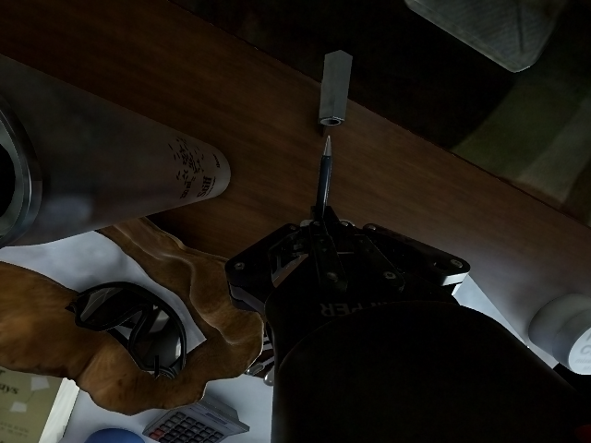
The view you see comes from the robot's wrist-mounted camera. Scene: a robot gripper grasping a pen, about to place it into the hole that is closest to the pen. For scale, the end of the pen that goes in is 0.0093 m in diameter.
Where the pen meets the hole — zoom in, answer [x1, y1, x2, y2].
[280, 100, 380, 200]
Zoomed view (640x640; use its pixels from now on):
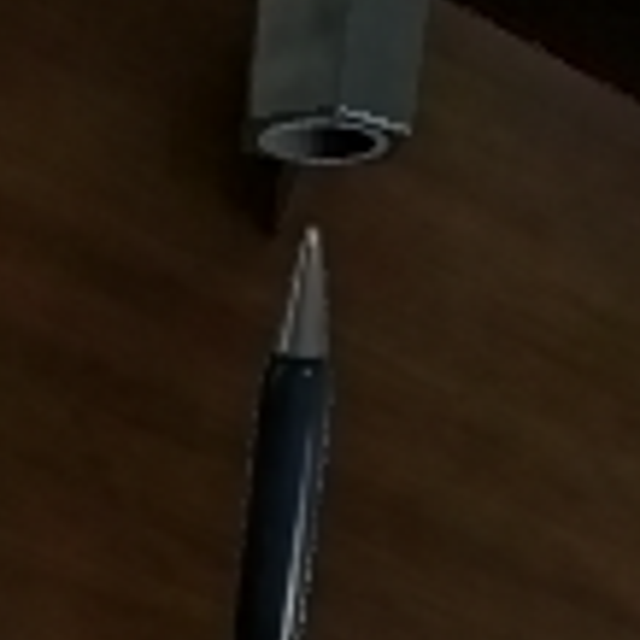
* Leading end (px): (313, 222)
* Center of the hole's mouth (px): (322, 142)
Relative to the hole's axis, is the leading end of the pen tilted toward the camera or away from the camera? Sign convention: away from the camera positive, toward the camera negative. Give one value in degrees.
-14
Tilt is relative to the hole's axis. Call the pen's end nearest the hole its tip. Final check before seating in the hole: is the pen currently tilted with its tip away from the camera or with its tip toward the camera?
It is tilted with its tip 14° toward the camera.
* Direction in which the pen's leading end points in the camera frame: [0.03, -0.88, -0.48]
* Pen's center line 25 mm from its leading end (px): (290, 431)
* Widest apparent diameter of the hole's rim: 107 px
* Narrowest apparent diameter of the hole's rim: 34 px
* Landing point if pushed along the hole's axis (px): (323, 138)
